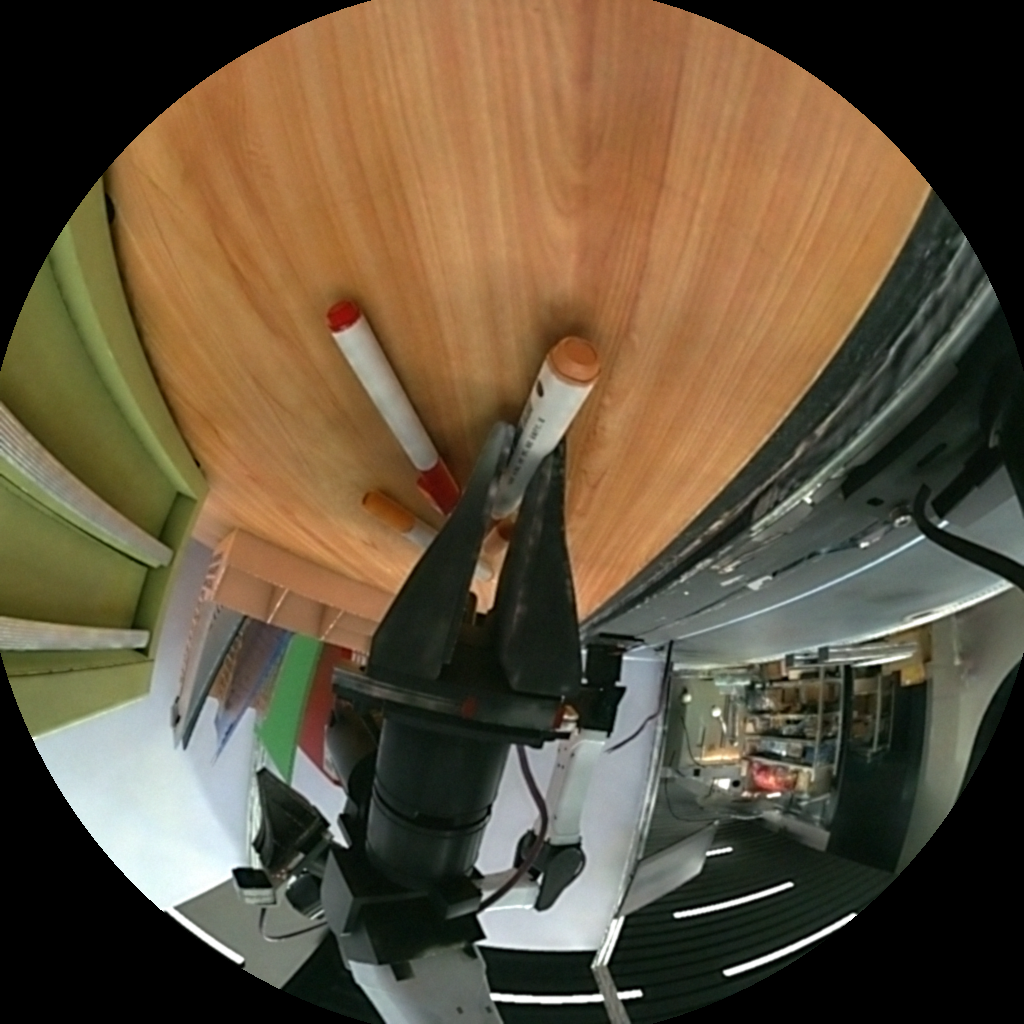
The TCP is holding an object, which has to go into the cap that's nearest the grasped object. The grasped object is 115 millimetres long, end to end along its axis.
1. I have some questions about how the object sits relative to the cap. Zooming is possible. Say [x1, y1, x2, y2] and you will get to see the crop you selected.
[430, 480, 530, 580]
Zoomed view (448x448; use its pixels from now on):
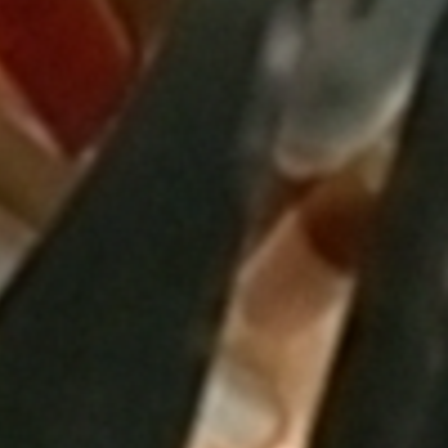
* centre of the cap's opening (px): [348, 226]
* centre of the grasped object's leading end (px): [288, 172]
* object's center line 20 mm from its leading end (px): [321, 108]
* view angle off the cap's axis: 26°
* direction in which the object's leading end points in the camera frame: [-0.20, 0.33, 0.92]
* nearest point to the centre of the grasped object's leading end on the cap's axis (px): [371, 202]
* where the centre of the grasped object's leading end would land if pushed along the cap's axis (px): [268, 197]

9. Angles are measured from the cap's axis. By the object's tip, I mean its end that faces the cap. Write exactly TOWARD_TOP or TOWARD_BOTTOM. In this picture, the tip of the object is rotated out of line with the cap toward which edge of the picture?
TOWARD_TOP

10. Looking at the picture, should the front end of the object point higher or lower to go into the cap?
lower

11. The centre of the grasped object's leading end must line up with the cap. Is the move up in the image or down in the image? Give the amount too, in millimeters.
2 mm down

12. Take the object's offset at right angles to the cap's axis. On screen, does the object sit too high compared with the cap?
Yes

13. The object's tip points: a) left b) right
b
